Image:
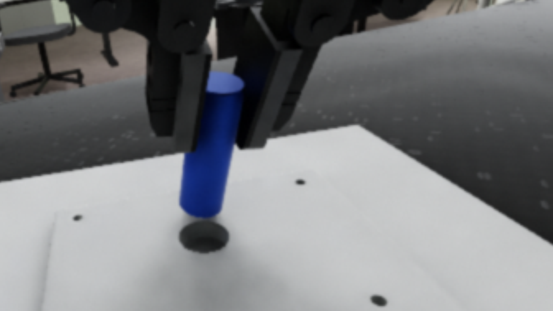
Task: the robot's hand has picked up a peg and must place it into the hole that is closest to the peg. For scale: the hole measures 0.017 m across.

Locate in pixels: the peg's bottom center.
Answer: (200, 203)
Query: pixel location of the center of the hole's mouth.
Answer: (203, 235)
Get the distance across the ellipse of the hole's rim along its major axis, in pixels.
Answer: 50 px
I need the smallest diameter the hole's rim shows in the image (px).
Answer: 31 px
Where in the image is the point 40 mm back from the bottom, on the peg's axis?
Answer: (214, 108)
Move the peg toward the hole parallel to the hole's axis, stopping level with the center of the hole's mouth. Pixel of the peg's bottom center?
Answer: (201, 216)
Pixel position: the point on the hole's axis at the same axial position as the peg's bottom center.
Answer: (202, 222)
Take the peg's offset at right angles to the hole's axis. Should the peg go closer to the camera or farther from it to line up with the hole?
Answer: Closer
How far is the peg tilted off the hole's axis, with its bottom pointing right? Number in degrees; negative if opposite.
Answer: -9
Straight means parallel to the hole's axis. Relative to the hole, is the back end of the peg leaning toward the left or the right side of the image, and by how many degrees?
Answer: Toward the right side, 9 degrees
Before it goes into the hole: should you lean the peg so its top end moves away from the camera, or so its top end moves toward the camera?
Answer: away
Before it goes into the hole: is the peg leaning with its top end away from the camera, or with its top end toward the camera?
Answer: toward
